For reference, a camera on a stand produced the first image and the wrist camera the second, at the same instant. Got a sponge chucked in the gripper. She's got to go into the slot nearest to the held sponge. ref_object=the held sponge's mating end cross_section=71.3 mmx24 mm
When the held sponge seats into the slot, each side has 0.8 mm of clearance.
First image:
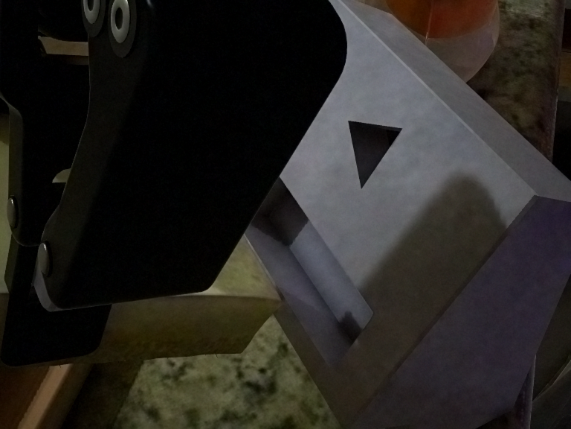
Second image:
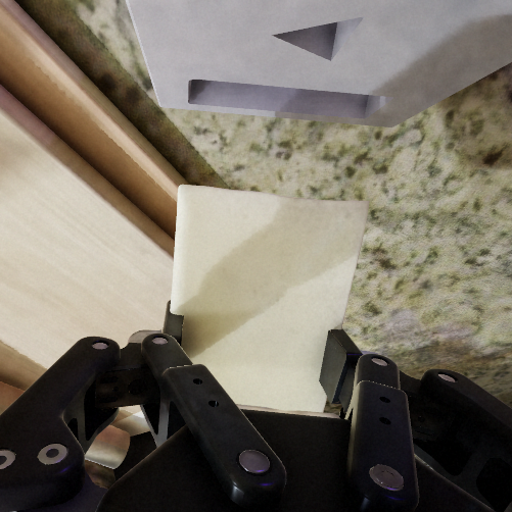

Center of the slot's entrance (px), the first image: (296, 257)
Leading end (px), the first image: (214, 236)
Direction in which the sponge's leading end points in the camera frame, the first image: [0.76, 0.07, 0.65]
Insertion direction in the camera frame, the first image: [0.75, 0.09, 0.65]
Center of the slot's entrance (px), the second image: (282, 100)
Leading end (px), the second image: (268, 194)
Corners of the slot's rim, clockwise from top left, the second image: (186, 78), (397, 96), (364, 119), (188, 103)
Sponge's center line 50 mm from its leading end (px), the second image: (251, 318)
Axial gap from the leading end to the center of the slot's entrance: 34.4 mm
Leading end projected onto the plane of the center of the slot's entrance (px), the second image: (283, 95)
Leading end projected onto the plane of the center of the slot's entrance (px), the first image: (302, 243)
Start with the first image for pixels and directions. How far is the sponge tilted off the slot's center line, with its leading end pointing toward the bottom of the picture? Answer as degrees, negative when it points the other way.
-1
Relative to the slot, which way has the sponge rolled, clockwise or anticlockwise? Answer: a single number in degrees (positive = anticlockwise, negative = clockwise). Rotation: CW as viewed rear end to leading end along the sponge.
-1
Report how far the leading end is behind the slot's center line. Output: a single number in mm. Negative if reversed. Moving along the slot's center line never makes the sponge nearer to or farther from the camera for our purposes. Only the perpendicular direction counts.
-2.5
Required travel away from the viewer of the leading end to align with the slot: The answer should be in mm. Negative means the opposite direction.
2.5
